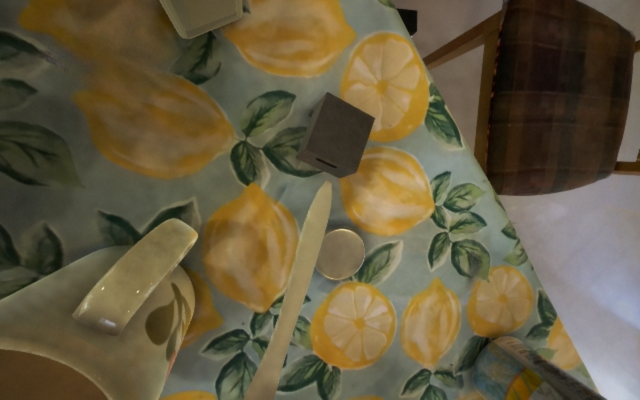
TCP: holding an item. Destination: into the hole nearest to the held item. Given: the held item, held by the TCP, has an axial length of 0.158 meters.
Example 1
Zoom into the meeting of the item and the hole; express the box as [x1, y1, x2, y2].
[270, 140, 400, 270]
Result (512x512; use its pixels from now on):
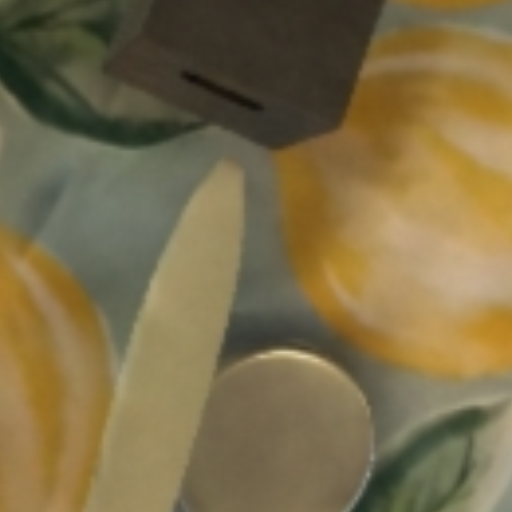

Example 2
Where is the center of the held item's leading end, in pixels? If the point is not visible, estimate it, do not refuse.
(231, 158)

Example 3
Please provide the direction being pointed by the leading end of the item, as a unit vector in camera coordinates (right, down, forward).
[0.28, -0.91, 0.31]

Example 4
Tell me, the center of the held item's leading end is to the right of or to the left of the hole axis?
Right

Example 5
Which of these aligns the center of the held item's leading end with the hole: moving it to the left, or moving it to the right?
Left

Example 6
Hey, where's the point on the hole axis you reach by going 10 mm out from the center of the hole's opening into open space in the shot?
(198, 156)

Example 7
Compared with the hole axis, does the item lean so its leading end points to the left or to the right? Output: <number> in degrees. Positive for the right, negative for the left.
-3

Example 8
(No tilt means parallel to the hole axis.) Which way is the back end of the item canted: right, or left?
It's canted right.

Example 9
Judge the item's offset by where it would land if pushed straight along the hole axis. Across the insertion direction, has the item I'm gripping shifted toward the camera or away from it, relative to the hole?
It has shifted away from the camera.

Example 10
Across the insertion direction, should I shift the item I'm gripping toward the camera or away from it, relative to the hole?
I should shift it toward the camera.

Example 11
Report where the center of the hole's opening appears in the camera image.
(222, 92)

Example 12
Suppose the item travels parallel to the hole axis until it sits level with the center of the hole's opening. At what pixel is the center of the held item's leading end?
(249, 109)

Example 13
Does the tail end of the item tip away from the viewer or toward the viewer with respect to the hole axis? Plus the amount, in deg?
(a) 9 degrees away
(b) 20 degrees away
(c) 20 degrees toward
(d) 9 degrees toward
d

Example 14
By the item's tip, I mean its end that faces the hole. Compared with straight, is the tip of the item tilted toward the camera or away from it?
The tip is tilted 9° away from the camera.

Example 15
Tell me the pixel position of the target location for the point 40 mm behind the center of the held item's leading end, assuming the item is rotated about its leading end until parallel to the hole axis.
(135, 424)

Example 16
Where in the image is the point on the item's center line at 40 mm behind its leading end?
(151, 426)
